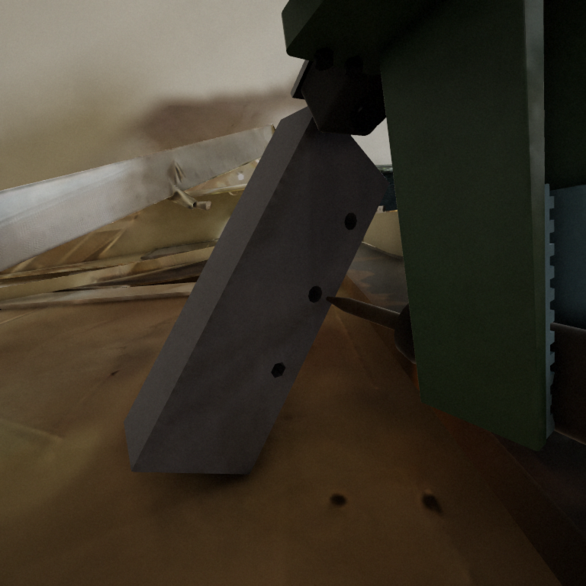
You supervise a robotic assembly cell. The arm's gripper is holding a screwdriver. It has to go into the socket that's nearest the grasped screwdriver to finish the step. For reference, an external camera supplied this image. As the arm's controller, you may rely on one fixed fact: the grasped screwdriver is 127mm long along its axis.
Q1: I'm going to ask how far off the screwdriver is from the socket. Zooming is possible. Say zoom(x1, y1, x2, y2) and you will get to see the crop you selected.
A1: zoom(280, 270, 380, 370)
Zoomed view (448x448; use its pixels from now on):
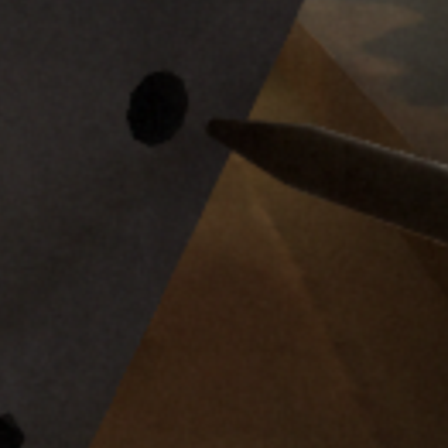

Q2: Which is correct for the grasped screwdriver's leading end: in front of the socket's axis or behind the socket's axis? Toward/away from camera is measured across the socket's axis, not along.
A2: Behind

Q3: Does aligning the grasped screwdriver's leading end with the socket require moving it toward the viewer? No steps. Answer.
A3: Yes

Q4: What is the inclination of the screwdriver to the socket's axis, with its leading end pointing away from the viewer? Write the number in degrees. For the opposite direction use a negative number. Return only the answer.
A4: 0.6
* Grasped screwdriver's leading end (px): (214, 127)
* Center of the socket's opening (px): (158, 108)
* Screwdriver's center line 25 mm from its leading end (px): (419, 198)
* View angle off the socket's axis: 41.1°
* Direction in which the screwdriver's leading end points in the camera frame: [-0.55, -0.21, 0.81]
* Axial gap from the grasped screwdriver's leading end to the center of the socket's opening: 1.2 mm
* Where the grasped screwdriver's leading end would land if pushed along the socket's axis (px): (205, 124)
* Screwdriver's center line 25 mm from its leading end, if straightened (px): (420, 200)
